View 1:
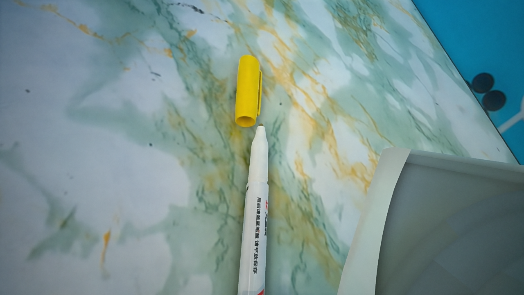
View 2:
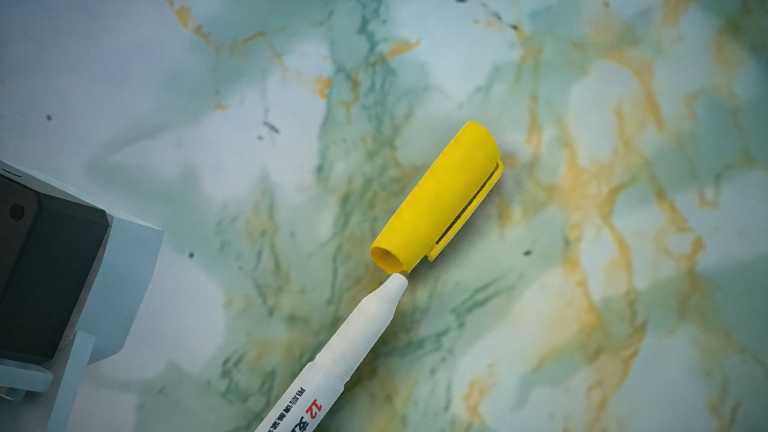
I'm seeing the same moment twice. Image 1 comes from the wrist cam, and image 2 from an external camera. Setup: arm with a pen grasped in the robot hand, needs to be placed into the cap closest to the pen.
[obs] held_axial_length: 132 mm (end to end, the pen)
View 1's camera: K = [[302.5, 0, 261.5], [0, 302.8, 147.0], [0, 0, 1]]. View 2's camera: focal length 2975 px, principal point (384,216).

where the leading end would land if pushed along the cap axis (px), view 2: (412,264)
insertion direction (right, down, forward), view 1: [0.03, -0.87, 0.50]
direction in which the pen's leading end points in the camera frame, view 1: [0.05, -0.89, 0.46]
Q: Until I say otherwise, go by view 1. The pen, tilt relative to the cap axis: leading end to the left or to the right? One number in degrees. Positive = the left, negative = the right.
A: -1.3
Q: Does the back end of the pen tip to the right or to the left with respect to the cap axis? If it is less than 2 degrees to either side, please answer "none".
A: none
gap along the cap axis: 0.0023 m
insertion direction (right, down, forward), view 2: [0.56, -0.69, 0.46]
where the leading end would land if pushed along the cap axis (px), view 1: (261,119)
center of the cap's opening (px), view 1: (245,121)
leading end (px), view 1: (261,123)
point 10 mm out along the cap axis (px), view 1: (244,138)
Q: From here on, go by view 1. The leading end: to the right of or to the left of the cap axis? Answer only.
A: right
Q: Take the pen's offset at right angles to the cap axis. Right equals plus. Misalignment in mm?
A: 8.0 mm
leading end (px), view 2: (406,271)
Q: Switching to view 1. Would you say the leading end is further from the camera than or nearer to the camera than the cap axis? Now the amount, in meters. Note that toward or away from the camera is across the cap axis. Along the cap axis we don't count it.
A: 0.0023 m nearer
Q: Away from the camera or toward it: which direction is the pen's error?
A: Toward the camera.
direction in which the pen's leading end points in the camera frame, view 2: [0.56, -0.72, 0.41]
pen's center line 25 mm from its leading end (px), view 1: (258,169)
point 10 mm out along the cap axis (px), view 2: (363,292)
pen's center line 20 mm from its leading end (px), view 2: (357,335)
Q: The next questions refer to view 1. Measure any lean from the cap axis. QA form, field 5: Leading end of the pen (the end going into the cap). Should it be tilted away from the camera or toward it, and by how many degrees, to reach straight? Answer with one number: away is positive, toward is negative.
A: 2.6°
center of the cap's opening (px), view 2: (388,261)
